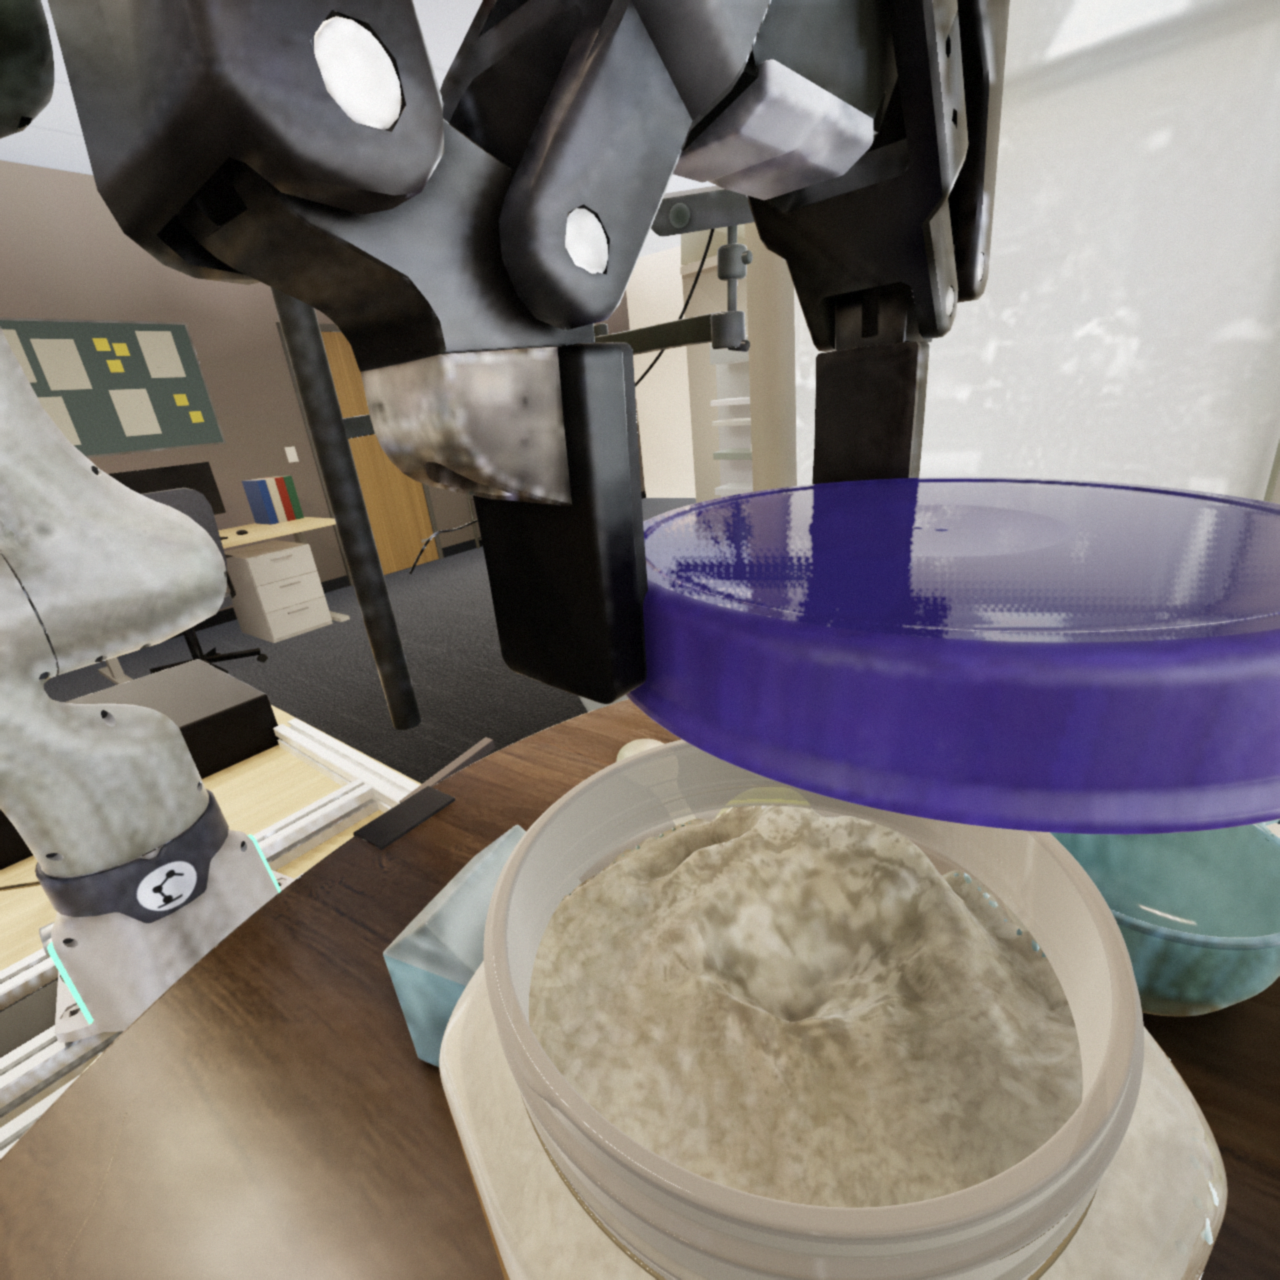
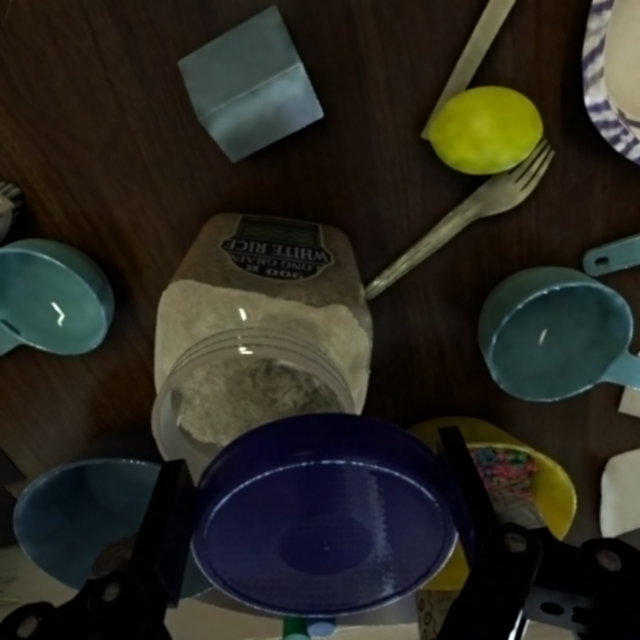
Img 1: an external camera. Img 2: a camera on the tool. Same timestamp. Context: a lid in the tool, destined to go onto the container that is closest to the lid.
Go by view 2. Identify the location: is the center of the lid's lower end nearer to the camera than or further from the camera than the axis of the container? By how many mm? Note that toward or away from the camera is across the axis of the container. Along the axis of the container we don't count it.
further, 5 mm

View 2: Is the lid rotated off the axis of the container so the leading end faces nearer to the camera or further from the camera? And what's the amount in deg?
nearer, 1°

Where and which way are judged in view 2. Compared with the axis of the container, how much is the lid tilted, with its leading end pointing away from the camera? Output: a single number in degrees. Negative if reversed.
-1

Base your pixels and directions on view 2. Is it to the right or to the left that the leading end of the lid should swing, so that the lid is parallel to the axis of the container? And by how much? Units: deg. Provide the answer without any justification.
0°

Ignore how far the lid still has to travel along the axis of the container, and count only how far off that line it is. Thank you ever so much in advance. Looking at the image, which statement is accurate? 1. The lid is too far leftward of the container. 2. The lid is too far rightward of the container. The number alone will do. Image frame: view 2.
2
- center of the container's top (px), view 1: [776, 868]
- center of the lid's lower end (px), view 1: [920, 625]
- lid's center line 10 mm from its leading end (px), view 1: [926, 560]
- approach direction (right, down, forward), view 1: [0.09, 0.93, 0.36]
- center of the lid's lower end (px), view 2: [323, 508]
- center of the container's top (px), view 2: [255, 437]
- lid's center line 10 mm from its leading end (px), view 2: [324, 532]
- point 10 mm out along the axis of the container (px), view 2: [253, 454]
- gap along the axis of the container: 32 mm
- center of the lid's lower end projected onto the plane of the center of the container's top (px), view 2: [320, 446]
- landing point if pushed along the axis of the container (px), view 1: [905, 800]

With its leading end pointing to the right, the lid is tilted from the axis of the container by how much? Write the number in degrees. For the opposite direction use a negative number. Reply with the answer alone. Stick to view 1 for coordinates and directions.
-1
